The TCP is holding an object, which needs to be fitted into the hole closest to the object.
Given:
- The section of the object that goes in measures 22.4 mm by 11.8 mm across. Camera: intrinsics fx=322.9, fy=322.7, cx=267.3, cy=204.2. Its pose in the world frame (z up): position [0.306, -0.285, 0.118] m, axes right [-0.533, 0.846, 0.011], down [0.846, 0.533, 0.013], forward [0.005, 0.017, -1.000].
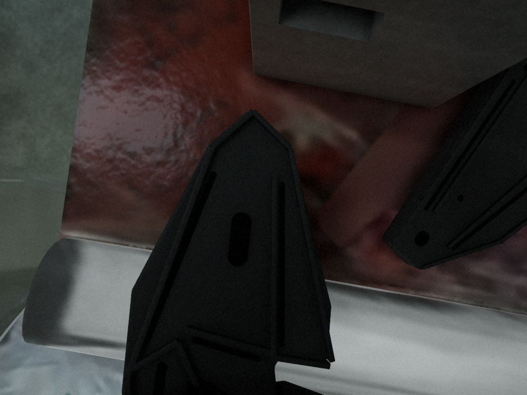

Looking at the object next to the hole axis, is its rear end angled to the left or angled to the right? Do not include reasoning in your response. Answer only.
right
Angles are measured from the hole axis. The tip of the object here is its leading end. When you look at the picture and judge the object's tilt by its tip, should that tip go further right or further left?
The tip should go further right.
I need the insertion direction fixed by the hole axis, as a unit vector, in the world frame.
[-0.93, -0.37, 0.00]
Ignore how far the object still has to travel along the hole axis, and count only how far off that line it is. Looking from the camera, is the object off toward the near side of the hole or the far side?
Far side
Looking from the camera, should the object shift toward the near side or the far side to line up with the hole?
Near side
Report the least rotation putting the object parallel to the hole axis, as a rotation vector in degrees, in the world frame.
[-1, 4, -6]
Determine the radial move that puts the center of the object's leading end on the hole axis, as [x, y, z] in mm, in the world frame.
[-5.1, 12.9, 1.6]
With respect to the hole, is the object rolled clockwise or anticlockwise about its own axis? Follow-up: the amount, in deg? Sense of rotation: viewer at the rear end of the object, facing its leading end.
clockwise, 10°
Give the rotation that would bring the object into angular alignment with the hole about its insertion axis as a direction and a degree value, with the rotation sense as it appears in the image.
anticlockwise 10 deg
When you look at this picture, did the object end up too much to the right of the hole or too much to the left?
left
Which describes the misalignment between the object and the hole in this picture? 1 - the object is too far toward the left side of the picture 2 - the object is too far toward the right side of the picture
1
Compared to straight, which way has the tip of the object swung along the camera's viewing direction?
Away from the camera
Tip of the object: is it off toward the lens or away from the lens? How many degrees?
Away from the lens, 4°
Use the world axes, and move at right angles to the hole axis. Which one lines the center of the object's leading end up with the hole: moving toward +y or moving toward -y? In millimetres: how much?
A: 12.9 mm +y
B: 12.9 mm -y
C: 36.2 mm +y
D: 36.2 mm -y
A
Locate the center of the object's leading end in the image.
[250, 116]
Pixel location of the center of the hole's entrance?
[328, 19]
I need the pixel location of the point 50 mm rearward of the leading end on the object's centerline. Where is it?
[233, 329]
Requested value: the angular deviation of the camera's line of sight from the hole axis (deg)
60°
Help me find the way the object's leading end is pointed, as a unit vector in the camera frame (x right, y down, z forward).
[0.08, -1.00, 0.05]
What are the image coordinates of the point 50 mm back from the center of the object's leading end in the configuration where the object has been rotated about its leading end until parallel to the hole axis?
[212, 321]
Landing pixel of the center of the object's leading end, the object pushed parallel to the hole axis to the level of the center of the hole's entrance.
[269, 12]
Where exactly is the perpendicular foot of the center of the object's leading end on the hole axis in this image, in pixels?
[308, 125]
